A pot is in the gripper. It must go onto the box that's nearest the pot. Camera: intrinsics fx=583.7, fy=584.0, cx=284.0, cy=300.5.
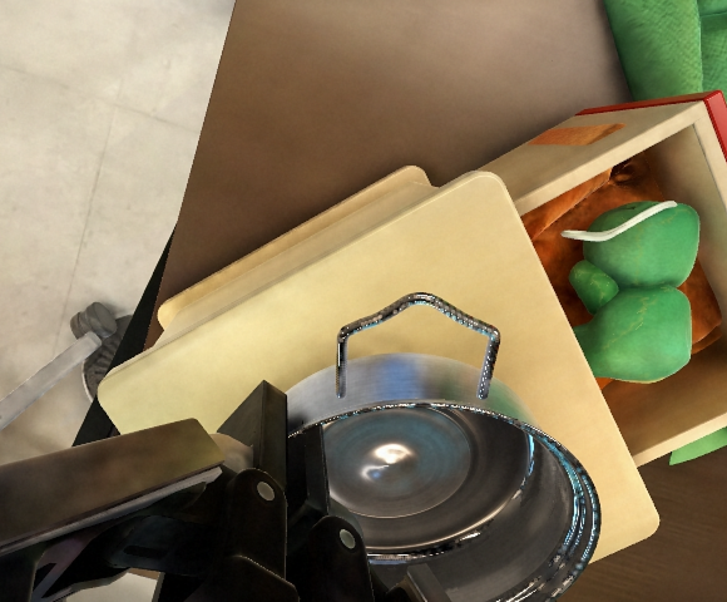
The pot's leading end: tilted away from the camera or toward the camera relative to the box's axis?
toward

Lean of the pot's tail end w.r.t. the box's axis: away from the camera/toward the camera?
away

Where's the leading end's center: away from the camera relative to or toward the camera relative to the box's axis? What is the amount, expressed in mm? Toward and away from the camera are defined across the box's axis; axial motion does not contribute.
toward, 11.6 mm

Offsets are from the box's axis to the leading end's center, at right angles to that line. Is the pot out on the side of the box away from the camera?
No

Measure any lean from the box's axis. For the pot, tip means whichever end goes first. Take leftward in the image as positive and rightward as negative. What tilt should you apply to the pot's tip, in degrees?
6.1°

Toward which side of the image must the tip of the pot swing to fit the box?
Left
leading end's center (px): (390, 462)
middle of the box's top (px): (385, 461)
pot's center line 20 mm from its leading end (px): (399, 515)
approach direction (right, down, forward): [0.01, -0.25, 0.97]
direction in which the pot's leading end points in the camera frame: [0.03, -0.51, 0.86]
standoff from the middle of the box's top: 20.4 mm
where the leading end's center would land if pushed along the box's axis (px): (380, 431)
